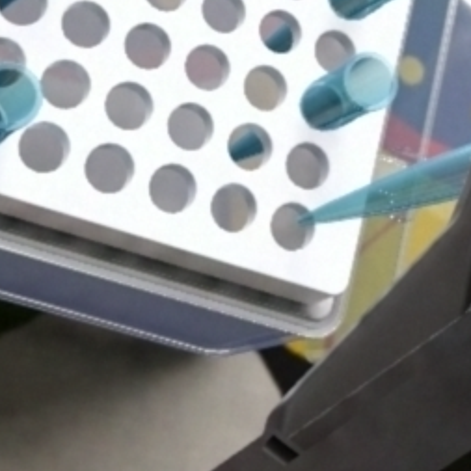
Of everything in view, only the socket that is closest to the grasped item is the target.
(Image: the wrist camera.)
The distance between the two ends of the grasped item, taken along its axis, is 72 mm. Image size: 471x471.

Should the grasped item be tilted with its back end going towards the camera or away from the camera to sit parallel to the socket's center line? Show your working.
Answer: If it were straight, the grasped item would be seen about 25° from end-on
It's seen about 32° from end-on
Its back end leans 32 - 25 = 7° away from the camera, so its leading end points towards the camera
So: Towards

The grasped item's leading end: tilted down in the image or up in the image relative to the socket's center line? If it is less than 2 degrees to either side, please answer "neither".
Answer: Up
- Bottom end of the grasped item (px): (300, 221)
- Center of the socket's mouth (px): (293, 227)
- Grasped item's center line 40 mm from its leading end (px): (444, 178)
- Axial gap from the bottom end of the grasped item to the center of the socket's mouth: 2.9 mm
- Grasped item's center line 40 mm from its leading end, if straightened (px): (411, 171)
